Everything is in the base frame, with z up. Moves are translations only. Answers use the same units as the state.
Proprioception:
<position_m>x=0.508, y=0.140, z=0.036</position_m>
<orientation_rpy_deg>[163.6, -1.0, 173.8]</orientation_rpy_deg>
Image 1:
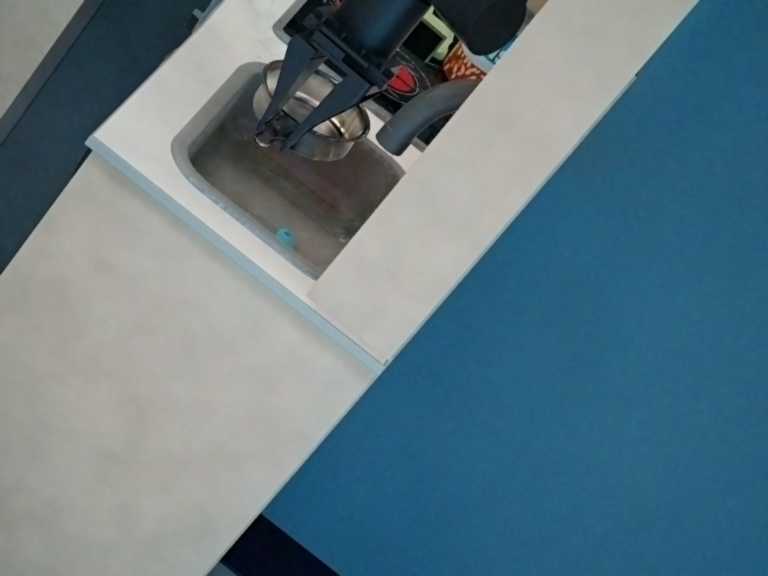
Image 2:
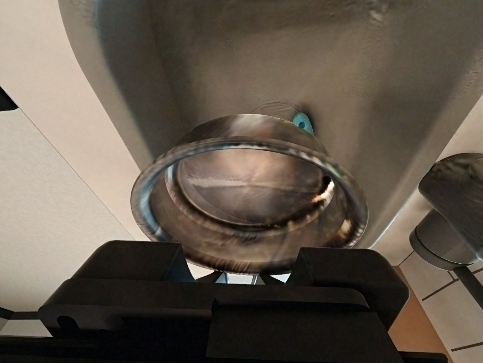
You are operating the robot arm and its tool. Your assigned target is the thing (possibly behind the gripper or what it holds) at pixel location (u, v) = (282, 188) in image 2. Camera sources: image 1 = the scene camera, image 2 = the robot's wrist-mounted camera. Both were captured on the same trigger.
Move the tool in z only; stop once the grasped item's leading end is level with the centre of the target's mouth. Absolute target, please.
x=0.508, y=0.140, z=0.020
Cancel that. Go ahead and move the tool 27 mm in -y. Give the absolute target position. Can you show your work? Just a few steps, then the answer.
Now at x=0.508, y=0.140, z=0.036
Move by x=0.000, y=-0.027, z=0.000
x: 0.508 + 0.000 = 0.508
y: 0.140 - 0.027 = 0.113
z: 0.036 + 0.000 = 0.036
So: x=0.508, y=0.113, z=0.036
